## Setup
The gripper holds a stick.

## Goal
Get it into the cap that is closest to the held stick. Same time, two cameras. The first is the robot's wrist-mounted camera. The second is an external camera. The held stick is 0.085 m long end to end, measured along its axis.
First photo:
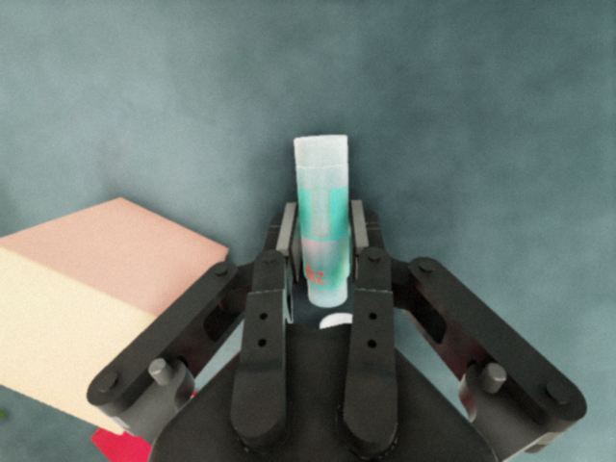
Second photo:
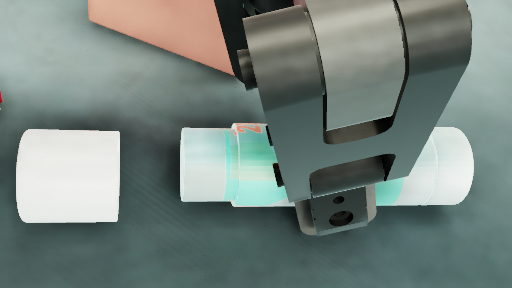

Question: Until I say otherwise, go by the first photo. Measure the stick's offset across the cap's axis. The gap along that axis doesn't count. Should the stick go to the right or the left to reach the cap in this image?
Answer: The right

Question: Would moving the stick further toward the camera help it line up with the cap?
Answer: Yes

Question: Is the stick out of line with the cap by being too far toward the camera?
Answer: No

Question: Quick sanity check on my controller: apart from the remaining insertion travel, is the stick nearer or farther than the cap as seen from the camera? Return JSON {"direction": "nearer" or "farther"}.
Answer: {"direction": "farther"}
